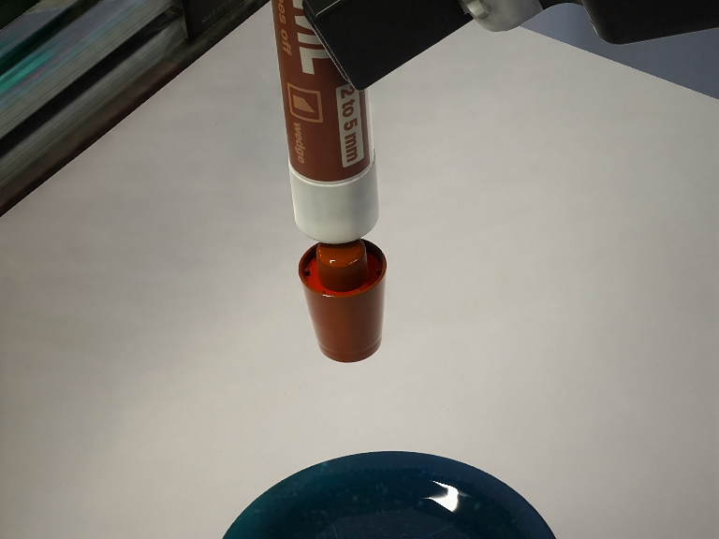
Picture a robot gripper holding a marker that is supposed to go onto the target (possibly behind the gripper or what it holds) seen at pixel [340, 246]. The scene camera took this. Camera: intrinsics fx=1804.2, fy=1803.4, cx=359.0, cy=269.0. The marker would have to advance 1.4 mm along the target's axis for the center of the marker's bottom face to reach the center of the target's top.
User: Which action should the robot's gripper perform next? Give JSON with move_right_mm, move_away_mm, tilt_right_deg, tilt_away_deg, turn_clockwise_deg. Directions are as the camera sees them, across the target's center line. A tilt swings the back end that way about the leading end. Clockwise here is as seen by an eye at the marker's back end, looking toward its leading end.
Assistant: {"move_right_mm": -0.1, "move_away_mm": -8.5, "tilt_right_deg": -1, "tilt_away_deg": 1, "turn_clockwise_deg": 0}
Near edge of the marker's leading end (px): [340, 244]
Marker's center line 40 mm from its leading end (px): [323, 66]
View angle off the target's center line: 47 degrees
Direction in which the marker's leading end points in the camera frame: [0.06, 0.72, 0.70]
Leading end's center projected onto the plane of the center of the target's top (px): [337, 220]
